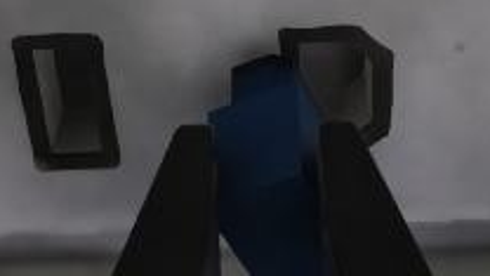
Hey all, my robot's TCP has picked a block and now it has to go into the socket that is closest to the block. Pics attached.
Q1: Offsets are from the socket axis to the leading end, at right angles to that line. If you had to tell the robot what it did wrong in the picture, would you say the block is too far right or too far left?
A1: I'd say it's too far left.
